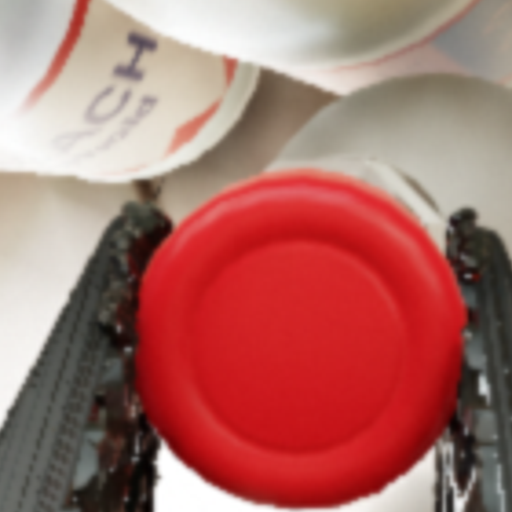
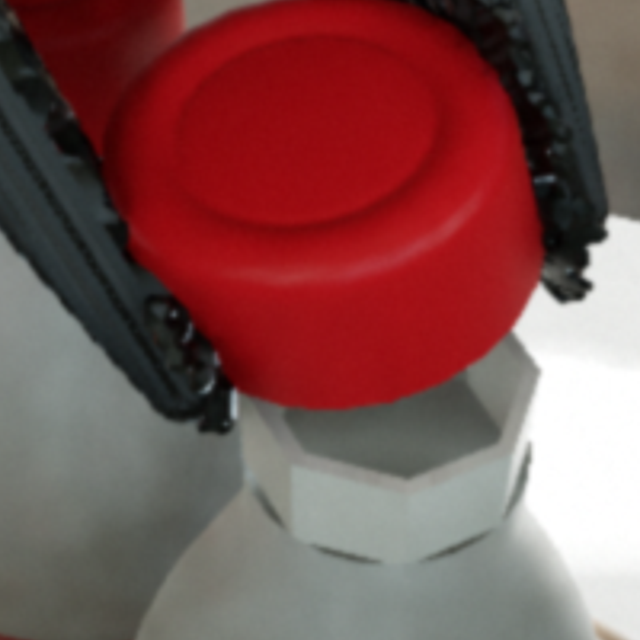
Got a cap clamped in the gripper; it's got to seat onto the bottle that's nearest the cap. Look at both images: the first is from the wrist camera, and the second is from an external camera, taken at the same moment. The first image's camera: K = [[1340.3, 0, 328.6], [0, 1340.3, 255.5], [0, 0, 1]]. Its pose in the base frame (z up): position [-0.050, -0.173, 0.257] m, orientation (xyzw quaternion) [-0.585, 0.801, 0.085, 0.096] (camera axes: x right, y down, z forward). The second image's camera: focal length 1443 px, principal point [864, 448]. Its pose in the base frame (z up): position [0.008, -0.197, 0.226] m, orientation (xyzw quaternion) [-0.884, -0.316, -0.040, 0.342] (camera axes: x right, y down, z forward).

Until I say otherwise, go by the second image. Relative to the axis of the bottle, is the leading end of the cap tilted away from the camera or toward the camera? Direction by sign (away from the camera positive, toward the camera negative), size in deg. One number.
3.9
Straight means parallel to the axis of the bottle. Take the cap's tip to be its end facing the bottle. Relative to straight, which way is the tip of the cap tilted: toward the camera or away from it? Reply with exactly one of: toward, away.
away
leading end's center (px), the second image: [356, 252]
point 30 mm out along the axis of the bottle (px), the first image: [221, 283]
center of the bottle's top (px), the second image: [395, 374]
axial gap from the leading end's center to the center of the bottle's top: 10.8 mm
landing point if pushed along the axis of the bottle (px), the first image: [331, 317]
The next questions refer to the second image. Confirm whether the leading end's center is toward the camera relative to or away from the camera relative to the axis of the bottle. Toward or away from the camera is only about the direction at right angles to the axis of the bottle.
away
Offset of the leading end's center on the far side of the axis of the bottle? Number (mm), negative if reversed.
3.5
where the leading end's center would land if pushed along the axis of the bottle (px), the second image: [353, 339]
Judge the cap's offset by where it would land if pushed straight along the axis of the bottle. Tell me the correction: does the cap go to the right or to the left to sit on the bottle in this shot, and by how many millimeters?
To the right, 3.5 millimeters
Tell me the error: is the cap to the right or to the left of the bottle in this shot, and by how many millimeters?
To the left, 3.5 millimeters
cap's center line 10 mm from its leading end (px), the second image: [322, 165]
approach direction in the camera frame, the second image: [-0.29, 0.58, 0.76]
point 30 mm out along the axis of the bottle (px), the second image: [413, 101]
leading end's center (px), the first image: [302, 325]
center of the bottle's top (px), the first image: [318, 270]
